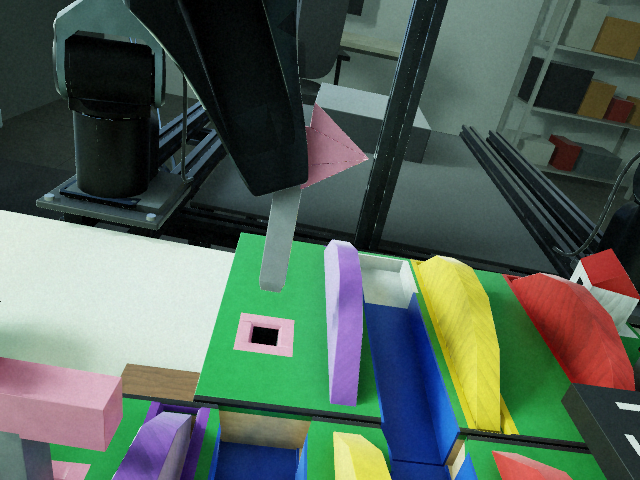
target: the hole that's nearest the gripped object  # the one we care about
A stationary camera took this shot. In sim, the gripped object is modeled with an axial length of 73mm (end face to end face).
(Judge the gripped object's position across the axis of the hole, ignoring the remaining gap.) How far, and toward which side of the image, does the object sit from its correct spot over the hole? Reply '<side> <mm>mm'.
left 1.0mm

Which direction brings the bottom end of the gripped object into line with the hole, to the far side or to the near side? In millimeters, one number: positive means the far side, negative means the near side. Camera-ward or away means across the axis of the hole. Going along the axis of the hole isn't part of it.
2.9

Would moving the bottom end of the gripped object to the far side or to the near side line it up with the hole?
Far side

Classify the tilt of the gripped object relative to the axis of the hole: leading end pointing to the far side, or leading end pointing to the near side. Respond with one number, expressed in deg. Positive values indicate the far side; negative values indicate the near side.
-14

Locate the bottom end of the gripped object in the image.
(270, 288)

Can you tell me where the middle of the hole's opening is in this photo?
(265, 333)

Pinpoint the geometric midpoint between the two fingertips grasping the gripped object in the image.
(283, 179)

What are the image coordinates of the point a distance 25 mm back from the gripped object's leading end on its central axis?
(281, 227)

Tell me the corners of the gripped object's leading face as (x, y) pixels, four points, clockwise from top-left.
(261, 282), (281, 286), (280, 293), (259, 290)

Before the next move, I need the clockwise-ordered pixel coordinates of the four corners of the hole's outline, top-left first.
(252, 322), (280, 326), (279, 345), (249, 341)

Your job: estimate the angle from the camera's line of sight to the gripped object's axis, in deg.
69

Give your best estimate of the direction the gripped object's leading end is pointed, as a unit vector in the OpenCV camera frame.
[-0.19, 0.95, 0.24]

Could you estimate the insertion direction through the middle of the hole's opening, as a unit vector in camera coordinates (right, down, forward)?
[-0.19, 0.86, 0.47]

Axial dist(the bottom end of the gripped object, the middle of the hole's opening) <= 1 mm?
No

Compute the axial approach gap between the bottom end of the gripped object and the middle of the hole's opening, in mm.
25.7

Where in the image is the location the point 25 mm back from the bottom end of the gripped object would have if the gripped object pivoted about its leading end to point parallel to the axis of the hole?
(280, 233)

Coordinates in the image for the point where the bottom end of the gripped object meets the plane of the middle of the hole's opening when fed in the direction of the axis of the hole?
(262, 337)

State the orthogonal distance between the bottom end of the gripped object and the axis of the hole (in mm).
3.0
